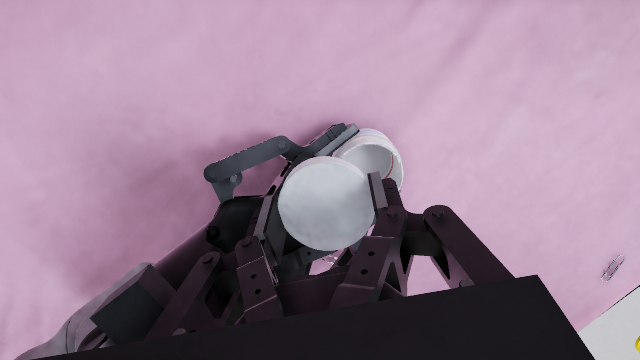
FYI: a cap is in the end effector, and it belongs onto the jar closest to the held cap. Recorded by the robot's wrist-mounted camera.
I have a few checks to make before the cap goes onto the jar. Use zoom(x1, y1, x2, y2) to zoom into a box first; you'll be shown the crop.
zoom(170, 80, 440, 350)
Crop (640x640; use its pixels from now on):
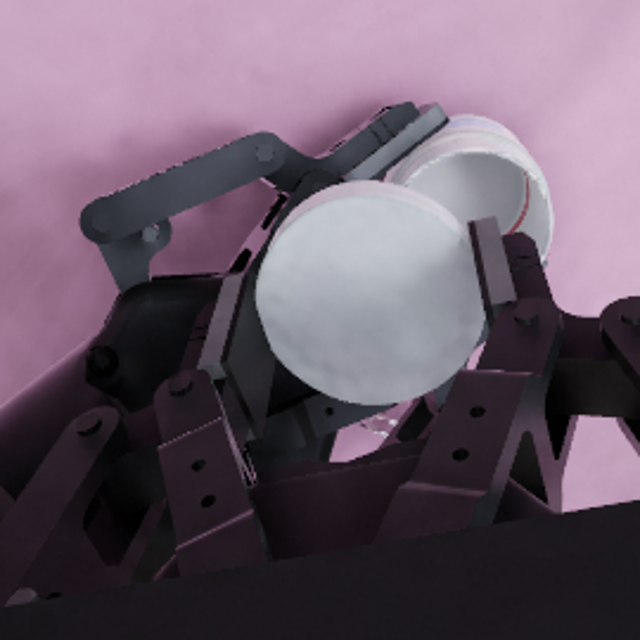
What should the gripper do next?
Swing the cap's rear end 3 deg to the right and 3 deg nearer to the camera, pivoting on its leading end. Shift the cap 27.1 mm to the right and 3.1 mm nearer to the camera. Then push it straight on.
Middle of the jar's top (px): (469, 228)
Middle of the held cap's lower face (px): (371, 283)
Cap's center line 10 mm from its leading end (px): (369, 300)
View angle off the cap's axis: 24 deg
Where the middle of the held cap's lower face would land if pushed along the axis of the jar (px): (373, 250)
